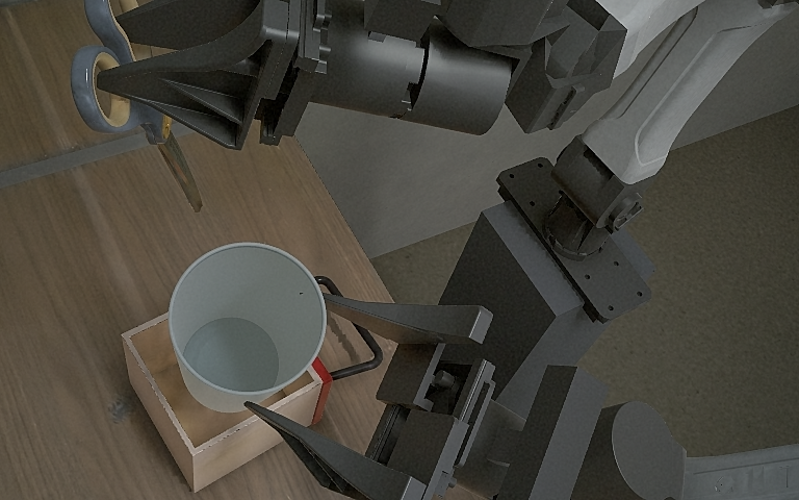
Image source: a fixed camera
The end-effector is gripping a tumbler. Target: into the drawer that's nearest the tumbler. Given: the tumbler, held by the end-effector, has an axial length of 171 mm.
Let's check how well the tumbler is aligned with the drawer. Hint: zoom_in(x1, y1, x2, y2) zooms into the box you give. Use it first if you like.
zoom_in(10, 20, 490, 500)
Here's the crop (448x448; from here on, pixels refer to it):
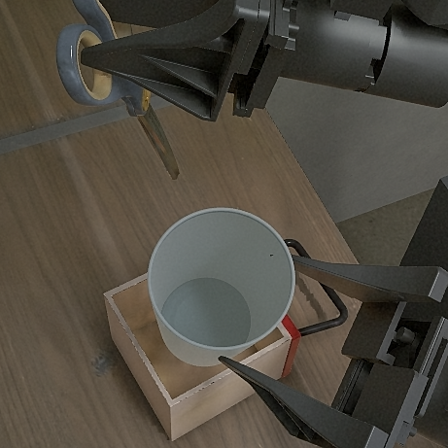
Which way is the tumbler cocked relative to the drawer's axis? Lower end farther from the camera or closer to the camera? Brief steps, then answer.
If it were straight, the tumbler would be seen about 25° from end-on
It's seen about 10° from end-on
Its top leans 25 - 10 = 15° closer to the camera, so its lower end points farther from the camera
Final answer: farther
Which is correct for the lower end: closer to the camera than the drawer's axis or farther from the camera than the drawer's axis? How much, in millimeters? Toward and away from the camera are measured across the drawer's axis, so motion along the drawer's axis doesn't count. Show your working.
Lower end at [205, 321], drawer at [198, 316]
Gap along the axis ≈ 11.8 mm
Pushed straight in, it lands at [205, 327]
Its miss has a component of 10.9 px closer to the camera
Scale that way ≈ 1.11 px/mm
Offset = 10.9 / 1.11 = 9.8 mm
Final answer: 9.8 mm closer
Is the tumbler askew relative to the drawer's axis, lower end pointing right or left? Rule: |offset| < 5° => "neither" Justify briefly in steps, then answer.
Lower end at [205, 321]
50 mm back along its center line: [209, 311]
If it were straight, that would be at [207, 293]
The difference has a component of 3.2 px right
At about 1.35 px/mm, that's 3.2 / 1.35 = 2.4 mm
Its top leans asin(2.4 / 50) = 3° that way, so its lower end points left
Final answer: neither
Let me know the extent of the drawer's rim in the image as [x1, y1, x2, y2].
[110, 243, 284, 400]
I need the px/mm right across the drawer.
1.2
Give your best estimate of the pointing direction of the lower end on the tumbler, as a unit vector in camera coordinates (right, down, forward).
[-0.25, 0.29, 0.93]
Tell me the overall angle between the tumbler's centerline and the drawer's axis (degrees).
16
